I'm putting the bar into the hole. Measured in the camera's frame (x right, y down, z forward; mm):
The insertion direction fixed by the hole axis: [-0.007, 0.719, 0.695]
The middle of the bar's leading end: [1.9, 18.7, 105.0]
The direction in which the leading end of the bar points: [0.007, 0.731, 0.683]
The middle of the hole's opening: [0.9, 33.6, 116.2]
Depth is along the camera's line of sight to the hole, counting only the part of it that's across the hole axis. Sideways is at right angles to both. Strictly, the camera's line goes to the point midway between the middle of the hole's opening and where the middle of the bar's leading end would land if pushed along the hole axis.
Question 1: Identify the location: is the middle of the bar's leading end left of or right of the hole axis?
right

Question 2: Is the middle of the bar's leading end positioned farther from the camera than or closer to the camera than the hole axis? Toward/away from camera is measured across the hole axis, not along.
farther

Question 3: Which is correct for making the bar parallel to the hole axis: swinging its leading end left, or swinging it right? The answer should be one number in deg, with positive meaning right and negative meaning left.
-1

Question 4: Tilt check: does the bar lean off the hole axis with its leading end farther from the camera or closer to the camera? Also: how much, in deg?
1° closer
